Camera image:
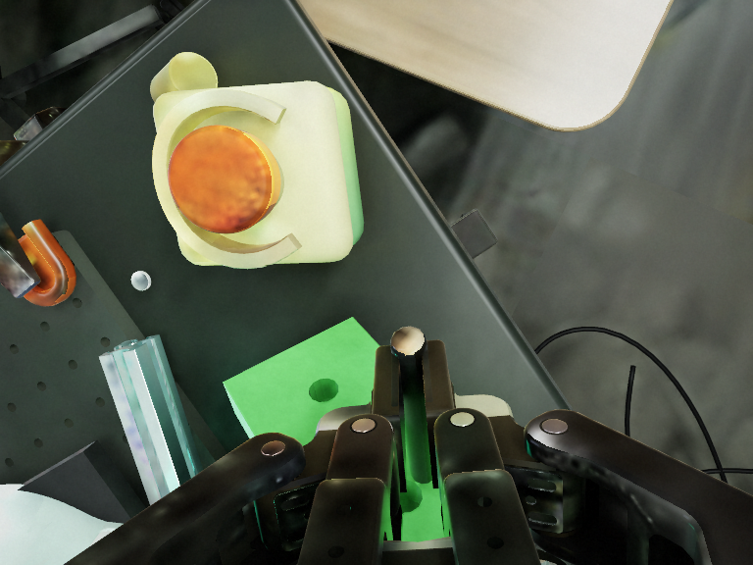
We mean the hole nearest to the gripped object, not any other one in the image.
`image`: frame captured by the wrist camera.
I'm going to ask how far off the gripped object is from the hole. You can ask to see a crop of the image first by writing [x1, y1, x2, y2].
[330, 390, 490, 550]
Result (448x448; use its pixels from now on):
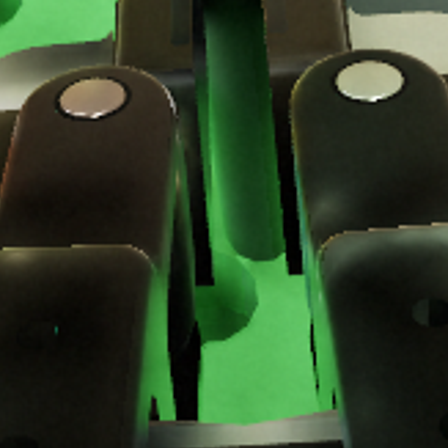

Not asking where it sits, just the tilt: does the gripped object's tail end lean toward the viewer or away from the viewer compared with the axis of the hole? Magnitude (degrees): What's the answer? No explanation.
Toward, 11°

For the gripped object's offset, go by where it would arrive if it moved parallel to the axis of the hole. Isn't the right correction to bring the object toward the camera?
Yes

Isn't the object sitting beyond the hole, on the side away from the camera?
Yes
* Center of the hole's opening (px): (207, 296)
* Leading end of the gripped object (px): (260, 231)
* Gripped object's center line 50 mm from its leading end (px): (238, 53)
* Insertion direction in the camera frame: [0.11, 0.76, 0.64]
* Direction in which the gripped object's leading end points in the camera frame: [0.11, 0.62, 0.77]
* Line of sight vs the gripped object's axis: 22°
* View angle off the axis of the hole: 31°
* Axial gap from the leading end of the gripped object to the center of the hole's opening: 5.6 mm
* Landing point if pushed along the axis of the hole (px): (262, 255)
